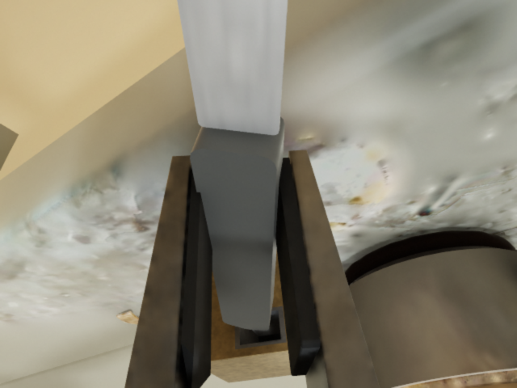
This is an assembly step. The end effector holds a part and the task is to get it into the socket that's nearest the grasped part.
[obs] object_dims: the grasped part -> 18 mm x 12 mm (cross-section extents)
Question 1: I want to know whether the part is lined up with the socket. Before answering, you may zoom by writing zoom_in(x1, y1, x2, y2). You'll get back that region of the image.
zoom_in(130, 158, 360, 388)
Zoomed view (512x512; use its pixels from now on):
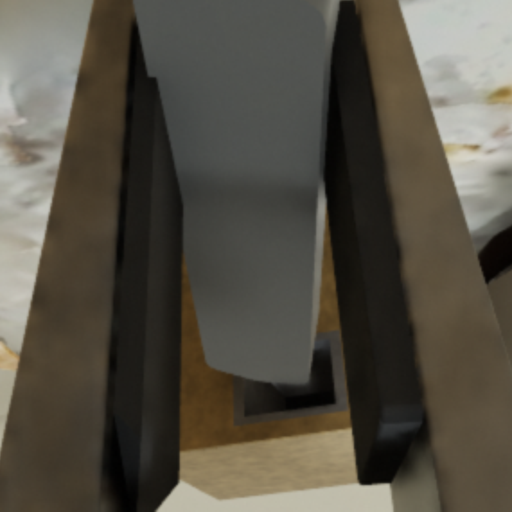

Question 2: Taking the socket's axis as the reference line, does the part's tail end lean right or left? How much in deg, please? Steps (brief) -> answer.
Leading end at (264, 347)
50 mm back along its center line: (256, 214)
If it were straight, that would be at (159, 226)
The difference has a component of 93.3 px right
At about 7.26 px/mm, that's 93.3 / 7.26 = 12.9 mm
Its tail end leans asin(12.9 / 50) = 15° that way, so its leading end points left
So: right, 15°

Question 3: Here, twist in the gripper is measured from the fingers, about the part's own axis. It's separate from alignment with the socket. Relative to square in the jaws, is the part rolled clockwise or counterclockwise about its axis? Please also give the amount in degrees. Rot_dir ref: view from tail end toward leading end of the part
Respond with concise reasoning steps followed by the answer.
Across its leading end, its midline runs from (237, 343) to (291, 352)
Square in the fingers, that would run from (236, 349) to (291, 345)
So it's rolled about 13° clockwise
So: clockwise, 13°

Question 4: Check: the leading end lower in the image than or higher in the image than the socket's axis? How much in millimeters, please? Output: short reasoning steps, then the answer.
Leading end at (264, 347), socket at (287, 377)
Gap along the axis ≈ 23.3 mm
Pushed straight in, it lands at (295, 384)
Its miss has a component of 7.5 px down in the image
Scale that way ≈ 5.02 px/mm
Offset = 7.5 / 5.02 = 1.5 mm
So: lower, 1.5 mm

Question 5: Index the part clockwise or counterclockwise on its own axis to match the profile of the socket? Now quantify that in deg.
counterclockwise, 13°

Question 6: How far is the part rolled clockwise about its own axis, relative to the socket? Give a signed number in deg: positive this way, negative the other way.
13

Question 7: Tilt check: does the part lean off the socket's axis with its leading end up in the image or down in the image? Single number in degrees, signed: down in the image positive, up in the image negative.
1

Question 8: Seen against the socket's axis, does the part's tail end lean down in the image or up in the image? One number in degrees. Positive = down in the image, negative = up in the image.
-1

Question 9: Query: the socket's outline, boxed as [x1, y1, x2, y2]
[242, 338, 335, 416]

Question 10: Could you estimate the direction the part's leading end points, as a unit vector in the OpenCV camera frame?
[0.00, 0.62, 0.79]

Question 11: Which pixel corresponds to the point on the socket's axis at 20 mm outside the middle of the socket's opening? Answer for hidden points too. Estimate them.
(260, 345)

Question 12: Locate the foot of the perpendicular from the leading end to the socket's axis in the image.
(255, 340)

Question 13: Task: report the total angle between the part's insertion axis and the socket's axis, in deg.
15°
